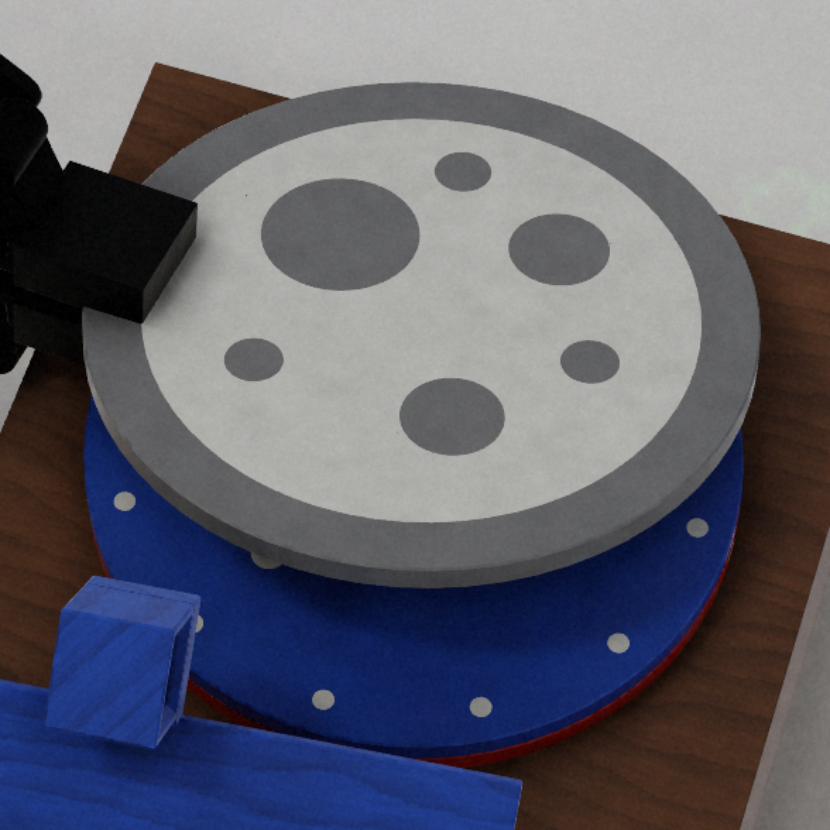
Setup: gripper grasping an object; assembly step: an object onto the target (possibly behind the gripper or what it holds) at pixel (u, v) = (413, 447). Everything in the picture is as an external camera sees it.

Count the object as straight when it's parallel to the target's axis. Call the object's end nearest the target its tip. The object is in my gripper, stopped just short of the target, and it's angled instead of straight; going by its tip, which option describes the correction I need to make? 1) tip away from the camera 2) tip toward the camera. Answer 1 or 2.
1
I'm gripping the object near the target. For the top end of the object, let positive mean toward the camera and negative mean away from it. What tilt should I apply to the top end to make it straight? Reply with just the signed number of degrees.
13
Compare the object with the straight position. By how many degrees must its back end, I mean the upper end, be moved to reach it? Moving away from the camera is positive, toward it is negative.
-13°
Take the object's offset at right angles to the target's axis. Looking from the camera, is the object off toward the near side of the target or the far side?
Far side
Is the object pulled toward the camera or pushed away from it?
pushed
